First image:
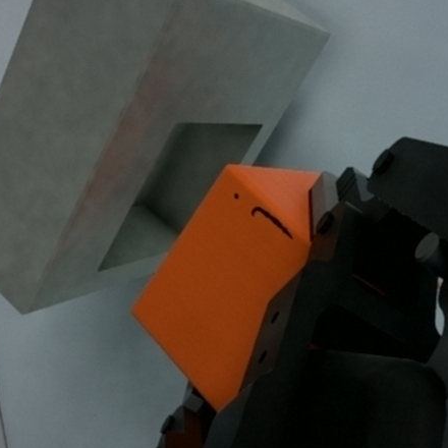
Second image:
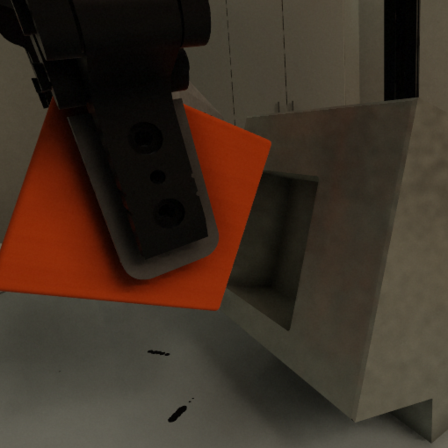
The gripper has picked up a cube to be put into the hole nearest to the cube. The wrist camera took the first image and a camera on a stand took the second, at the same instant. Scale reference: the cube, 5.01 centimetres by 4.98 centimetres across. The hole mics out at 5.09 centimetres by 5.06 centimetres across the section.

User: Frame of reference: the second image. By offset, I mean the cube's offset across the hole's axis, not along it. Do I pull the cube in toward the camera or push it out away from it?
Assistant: Push it out away from the camera, 2.9 mm.
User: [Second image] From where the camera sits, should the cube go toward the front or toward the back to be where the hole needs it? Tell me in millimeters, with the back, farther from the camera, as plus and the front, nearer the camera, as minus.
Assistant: +2.9 mm
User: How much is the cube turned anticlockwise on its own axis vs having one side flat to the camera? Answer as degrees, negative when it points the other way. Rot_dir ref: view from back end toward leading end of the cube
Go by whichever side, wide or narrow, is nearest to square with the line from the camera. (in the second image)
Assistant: -4
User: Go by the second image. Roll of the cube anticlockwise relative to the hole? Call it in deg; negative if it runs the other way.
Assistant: -2
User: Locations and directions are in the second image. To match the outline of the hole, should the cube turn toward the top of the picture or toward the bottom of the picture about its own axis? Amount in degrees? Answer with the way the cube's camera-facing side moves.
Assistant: Up, 2°
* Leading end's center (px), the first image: [227, 237]
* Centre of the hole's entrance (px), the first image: [184, 194]
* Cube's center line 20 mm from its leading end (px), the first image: [275, 285]
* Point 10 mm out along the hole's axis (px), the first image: [208, 214]
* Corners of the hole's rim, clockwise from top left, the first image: [175, 122], [263, 124], [190, 245], [95, 272]
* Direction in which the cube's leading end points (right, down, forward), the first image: [-0.66, -0.67, 0.33]
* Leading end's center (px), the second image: [215, 211]
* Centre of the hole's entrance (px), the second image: [265, 238]
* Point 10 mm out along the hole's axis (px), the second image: [240, 236]
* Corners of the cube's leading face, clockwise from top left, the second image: [212, 138], [274, 141], [219, 312], [172, 263]
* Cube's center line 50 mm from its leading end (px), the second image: [30, 162]
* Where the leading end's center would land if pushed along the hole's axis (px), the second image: [271, 219]
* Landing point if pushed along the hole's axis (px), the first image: [173, 190]
